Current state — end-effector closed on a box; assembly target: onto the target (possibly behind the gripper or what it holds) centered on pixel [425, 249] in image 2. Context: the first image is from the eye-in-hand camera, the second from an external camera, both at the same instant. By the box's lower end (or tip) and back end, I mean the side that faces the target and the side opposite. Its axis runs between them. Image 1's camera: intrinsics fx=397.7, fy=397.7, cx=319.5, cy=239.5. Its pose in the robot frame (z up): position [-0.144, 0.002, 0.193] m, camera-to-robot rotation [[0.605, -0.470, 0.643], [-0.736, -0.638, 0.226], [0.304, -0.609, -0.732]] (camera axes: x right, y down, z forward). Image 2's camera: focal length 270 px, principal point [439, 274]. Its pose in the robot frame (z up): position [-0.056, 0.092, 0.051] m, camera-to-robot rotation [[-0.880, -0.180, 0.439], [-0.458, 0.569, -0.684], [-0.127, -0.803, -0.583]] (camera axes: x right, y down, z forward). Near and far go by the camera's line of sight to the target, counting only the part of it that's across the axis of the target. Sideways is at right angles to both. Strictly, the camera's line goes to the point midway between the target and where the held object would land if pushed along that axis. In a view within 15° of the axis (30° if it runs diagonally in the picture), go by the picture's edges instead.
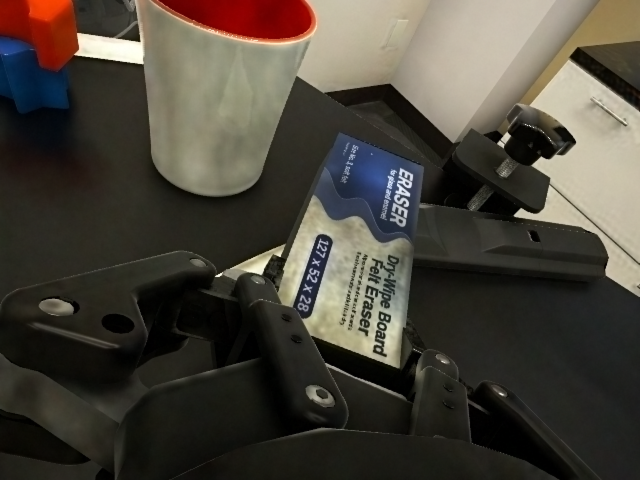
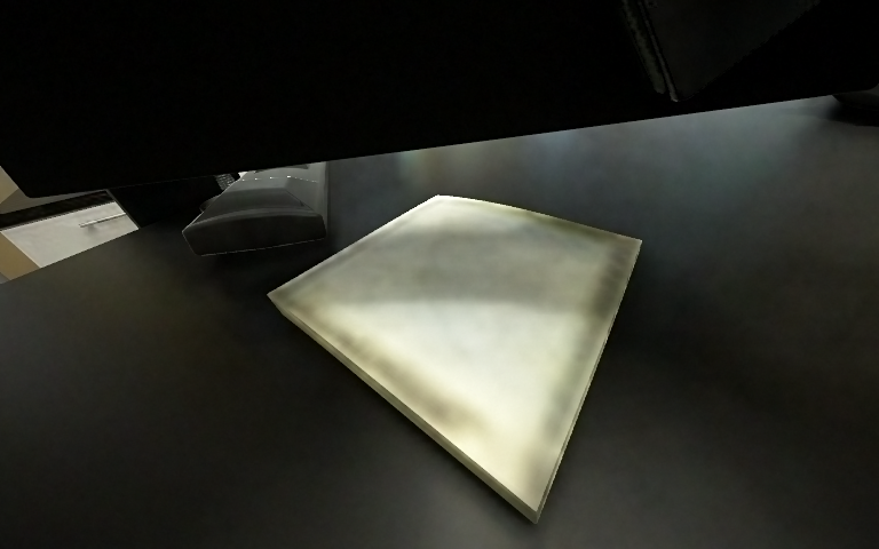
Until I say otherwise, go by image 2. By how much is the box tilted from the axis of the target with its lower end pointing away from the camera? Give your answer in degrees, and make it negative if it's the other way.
1

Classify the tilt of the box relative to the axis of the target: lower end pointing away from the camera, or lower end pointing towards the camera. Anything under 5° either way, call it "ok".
ok

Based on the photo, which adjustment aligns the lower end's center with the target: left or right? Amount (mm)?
0.4 mm right

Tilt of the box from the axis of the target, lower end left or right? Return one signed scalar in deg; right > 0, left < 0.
0

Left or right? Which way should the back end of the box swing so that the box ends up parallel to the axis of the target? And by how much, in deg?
0°
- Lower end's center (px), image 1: [338, 259]
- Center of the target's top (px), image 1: [318, 293]
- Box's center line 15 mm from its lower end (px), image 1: [348, 241]
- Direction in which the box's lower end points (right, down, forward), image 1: [-0.29, 0.62, 0.73]
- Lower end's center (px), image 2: [400, 126]
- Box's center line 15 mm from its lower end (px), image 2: [383, 39]
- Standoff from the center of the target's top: 33.1 mm
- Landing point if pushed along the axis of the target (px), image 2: [423, 250]
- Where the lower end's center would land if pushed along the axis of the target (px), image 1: [318, 293]
